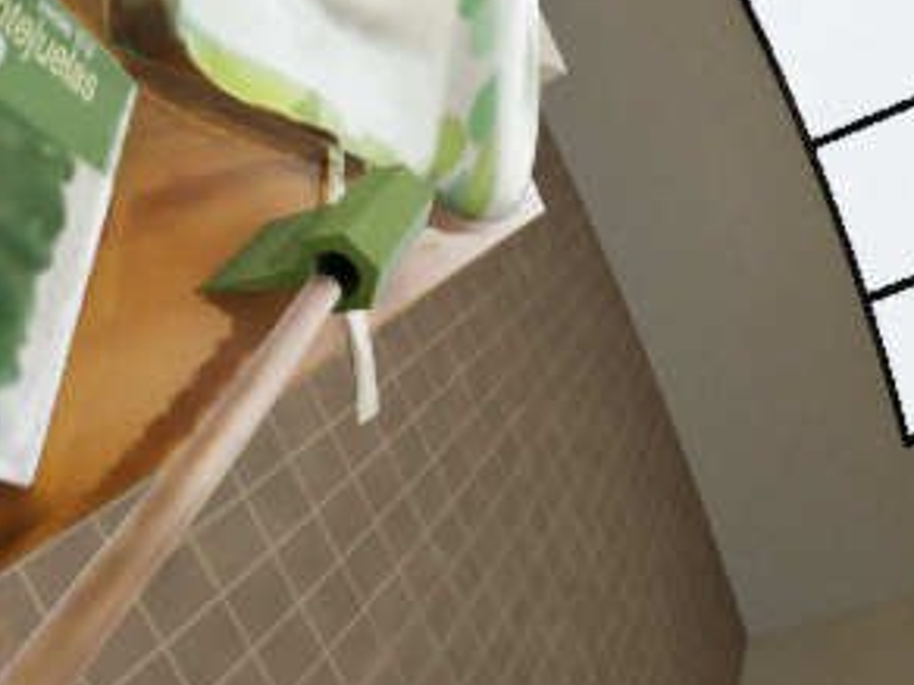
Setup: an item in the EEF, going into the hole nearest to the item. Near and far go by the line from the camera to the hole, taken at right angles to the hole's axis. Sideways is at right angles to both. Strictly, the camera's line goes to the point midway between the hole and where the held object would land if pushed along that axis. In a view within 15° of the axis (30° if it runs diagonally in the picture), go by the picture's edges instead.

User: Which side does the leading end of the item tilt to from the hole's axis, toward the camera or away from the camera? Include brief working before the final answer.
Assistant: Leading end at [324, 289]
50 mm back along its center line: [252, 391]
If it were straight, that would be at [236, 399]
The difference has a component of 15.1 px toward the camera
At about 3.28 px/mm, that's 15.1 / 3.28 = 4.6 mm
Its tail end leans asin(4.6 / 50) = 5° that way, so its leading end points away from the camera
Final answer: away
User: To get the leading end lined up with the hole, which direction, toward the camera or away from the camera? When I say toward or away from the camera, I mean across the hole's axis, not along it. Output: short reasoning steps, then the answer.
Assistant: Leading end at [324, 289], hole at [335, 275]
Gap along the axis ≈ 4.3 mm
Pushed straight in, it lands at [330, 281]
Its miss has a component of 7.2 px away from the camera
Scale that way ≈ 3.09 px/mm
Offset = 7.2 / 3.09 = 2.3 mm
Final answer: toward
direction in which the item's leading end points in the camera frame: [0.27, -0.39, 0.88]
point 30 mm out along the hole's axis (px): [287, 334]
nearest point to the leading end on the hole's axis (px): [328, 283]
